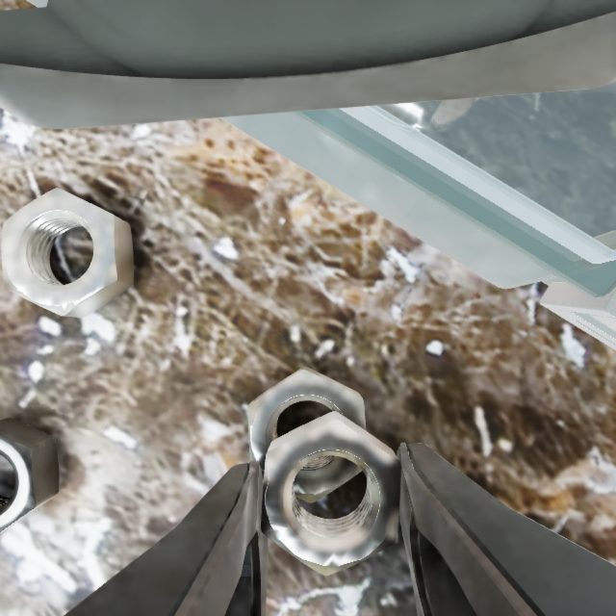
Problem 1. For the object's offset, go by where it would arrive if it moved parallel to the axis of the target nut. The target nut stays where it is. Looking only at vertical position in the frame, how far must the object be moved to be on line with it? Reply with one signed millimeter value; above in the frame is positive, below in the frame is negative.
+7.7 mm
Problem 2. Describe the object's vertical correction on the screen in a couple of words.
Move it up
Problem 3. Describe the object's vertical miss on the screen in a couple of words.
Too far down
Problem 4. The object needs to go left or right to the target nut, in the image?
Left
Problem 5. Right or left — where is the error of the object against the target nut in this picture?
Right
